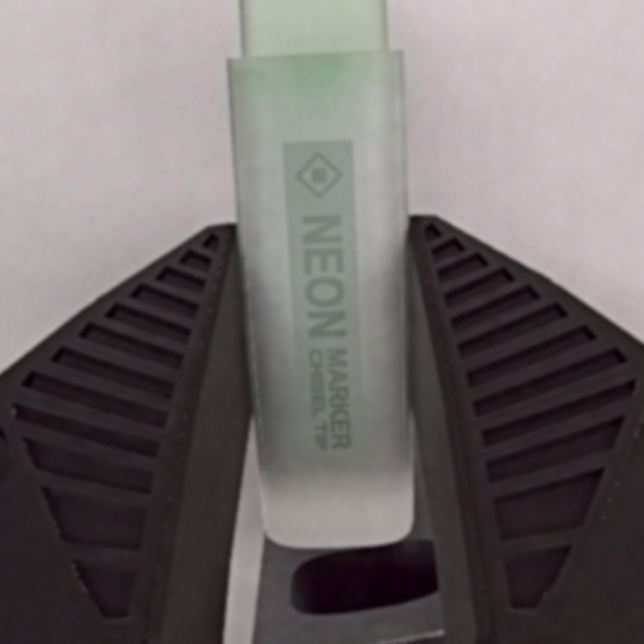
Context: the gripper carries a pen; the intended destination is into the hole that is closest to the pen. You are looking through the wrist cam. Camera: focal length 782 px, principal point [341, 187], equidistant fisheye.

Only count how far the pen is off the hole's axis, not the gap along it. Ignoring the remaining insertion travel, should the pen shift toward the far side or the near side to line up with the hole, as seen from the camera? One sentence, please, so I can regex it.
It should shift toward the near side.

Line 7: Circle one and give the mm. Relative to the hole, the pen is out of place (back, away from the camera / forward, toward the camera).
Back, away from the camera, 6.1 mm

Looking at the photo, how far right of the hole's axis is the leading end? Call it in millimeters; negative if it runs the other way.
-2.6

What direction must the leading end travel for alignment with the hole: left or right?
right
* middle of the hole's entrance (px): [368, 576]
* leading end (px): [339, 527]
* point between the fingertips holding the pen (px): [326, 302]
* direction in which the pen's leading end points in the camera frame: [0.04, 0.98, 0.19]
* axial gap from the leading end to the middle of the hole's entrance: 6.8 mm
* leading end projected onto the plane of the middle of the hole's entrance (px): [347, 558]
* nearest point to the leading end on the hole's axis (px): [360, 544]
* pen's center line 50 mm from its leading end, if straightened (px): [265, 239]
